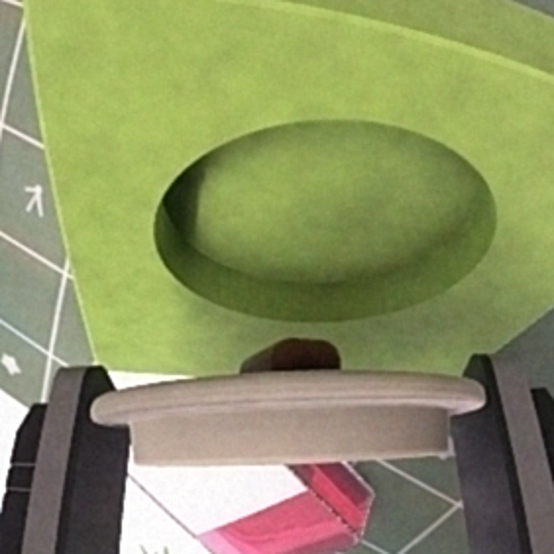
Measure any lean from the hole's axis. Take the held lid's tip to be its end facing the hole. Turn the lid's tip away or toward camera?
away
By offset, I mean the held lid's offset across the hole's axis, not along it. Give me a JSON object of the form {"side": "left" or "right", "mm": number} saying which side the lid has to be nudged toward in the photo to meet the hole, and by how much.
{"side": "right", "mm": 7.5}
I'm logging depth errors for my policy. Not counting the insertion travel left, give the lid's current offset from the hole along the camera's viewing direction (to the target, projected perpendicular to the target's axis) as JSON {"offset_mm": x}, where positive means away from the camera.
{"offset_mm": -3.5}
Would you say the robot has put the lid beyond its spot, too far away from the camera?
No
